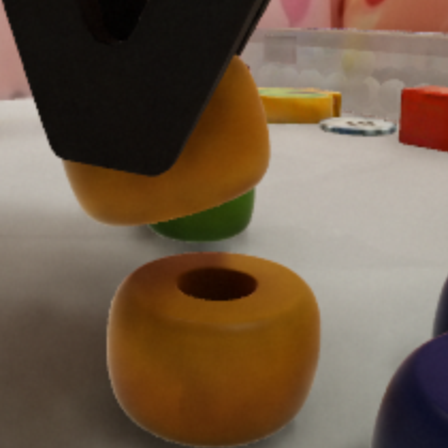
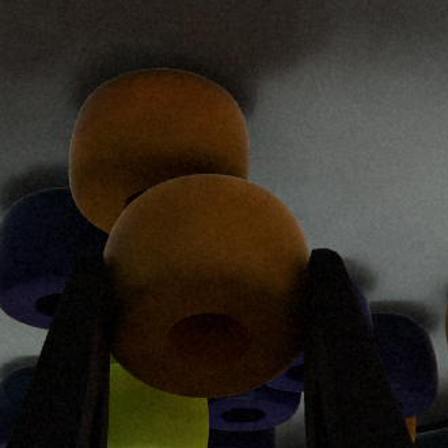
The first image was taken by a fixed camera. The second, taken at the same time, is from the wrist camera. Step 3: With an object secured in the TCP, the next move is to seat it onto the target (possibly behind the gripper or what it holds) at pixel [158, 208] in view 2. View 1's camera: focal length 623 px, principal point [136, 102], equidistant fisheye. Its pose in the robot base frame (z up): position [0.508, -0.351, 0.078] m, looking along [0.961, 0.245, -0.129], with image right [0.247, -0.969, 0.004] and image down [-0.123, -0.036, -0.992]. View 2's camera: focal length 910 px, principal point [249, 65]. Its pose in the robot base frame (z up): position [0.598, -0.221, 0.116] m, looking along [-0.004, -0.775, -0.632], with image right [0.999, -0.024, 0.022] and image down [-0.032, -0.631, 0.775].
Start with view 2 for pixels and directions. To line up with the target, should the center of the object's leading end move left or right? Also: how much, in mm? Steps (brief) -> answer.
Leading end at [206, 236], target at [158, 208]
Gap along the axis ≈ 8.6 mm
Pushed straight on, it lands at [206, 184]
Its miss has a component of 48.0 px right
Scale that way ≈ 6.64 px/mm
Offset = 48.0 / 6.64 = 7.2 mm
Final answer: left, 7.2 mm
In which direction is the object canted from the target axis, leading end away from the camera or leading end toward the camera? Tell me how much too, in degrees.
away, 17°
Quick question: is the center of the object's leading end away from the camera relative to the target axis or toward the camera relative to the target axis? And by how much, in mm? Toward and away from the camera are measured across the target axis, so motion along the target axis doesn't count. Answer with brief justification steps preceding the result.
View 2: leading end at [206, 236], target at [158, 208]
View 1: leading end at [180, 199], target at [216, 282]
Let g be the gap along the axis, d the offset away from view 2's camera, and s the offset to the right in view 2
s ≈ 7.2 mm
In view 2 it looks 3.7 mm out along the axis: 0.86 g + 0.5 d - 0.01 s = 3.7
In view 1 it looks -5.6 mm across the axis (right is positive): 0.98 d + 0.2 s = -5.6
Solving: g = 8.6 mm, d = -7.2 mm
Final answer: toward, 7.2 mm
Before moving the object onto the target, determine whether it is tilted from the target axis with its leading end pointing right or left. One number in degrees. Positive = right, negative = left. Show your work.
Leading end at [206, 236]
10 mm back along its center line: [207, 289]
If it were straight, that would be at [205, 302]
The difference has a component of 0.5 px right
At about 7.45 px/mm, that's 0.5 / 7.45 = 0.1 mm
Its tail end leans asin(0.1 / 10) = 1° that way, so its leading end points left
Final answer: -1
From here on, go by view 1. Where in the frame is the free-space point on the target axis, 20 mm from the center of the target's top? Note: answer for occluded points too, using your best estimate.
[222, 131]
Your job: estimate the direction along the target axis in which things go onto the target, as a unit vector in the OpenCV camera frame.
[0.00, 0.99, 0.13]
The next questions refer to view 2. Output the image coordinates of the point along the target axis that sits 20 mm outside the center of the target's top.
[152, 333]
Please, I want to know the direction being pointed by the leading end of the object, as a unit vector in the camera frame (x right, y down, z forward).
[-0.05, -0.56, 0.82]
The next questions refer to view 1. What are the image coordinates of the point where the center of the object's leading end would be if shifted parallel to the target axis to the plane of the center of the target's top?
[178, 257]
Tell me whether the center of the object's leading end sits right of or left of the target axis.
left
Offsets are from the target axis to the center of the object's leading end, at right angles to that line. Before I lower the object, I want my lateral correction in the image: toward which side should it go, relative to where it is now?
The right.
